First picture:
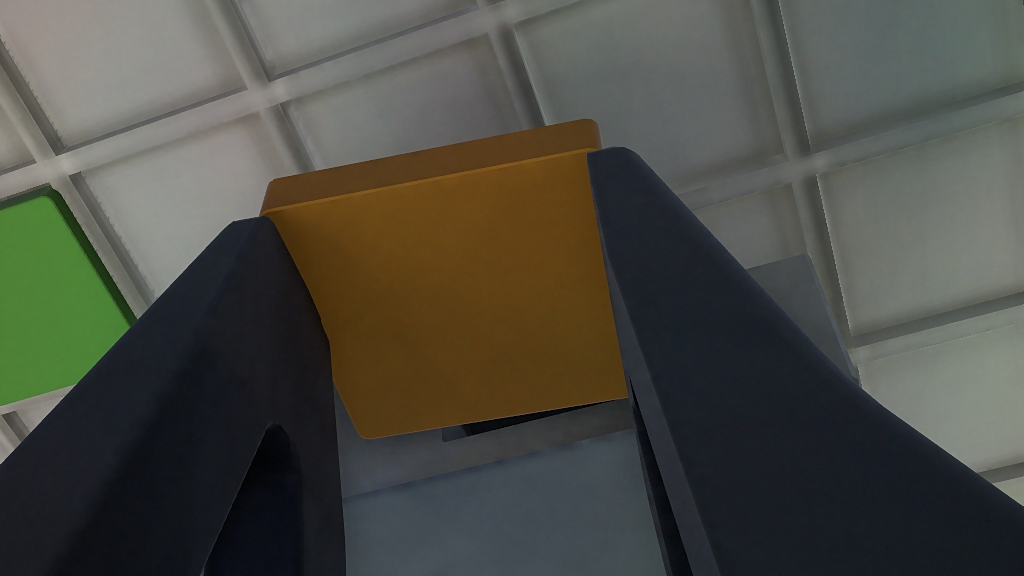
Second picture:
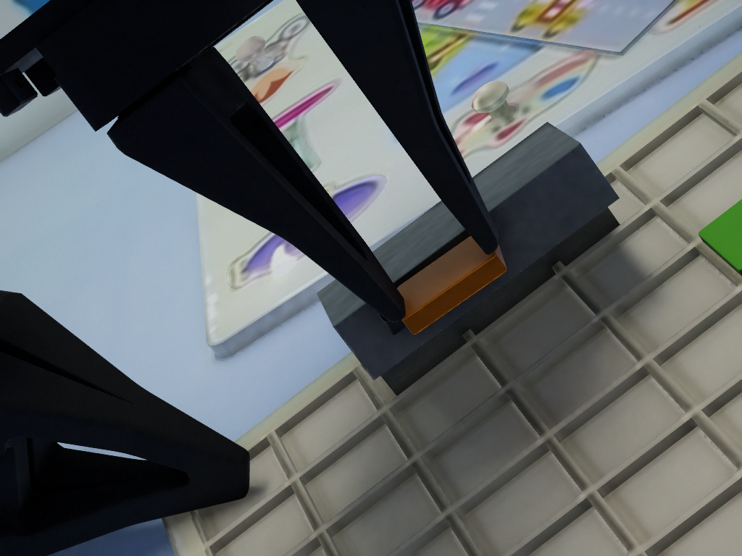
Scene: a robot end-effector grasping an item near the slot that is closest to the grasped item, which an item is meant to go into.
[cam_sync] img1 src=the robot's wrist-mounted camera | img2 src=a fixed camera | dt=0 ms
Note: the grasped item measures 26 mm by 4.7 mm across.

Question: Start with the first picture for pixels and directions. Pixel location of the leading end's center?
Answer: (500, 400)
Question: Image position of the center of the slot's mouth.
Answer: (579, 381)
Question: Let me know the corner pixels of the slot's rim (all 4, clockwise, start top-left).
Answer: (443, 391), (717, 320), (731, 371), (441, 443)
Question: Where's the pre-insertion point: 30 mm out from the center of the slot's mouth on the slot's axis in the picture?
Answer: (468, 128)
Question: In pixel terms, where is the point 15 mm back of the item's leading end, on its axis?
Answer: (461, 275)
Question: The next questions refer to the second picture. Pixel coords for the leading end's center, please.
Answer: (446, 263)
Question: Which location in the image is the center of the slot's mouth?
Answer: (432, 290)
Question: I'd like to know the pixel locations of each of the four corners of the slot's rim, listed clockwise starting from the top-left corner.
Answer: (377, 314), (471, 243), (488, 265), (393, 336)
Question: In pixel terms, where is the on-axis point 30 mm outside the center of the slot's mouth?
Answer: (452, 316)
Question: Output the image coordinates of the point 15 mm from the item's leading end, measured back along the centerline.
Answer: (451, 281)
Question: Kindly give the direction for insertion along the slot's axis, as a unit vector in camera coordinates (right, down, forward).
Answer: [-0.12, -0.20, 0.97]
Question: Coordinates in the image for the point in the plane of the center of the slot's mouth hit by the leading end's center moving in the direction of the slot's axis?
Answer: (443, 259)
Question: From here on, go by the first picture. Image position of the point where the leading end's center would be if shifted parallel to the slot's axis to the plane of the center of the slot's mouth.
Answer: (517, 432)
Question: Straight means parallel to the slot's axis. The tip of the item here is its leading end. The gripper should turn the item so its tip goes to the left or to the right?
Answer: So the tip goes to the right.
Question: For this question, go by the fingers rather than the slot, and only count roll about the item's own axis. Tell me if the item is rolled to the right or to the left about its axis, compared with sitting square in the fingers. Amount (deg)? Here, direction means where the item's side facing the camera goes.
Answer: 1° left
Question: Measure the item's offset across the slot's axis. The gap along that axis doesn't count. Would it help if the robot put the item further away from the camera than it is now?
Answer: Yes
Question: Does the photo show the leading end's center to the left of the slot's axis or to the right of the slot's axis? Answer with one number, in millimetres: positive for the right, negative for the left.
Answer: -7.3
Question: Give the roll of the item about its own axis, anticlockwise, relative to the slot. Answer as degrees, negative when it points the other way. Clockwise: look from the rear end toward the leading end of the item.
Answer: 0
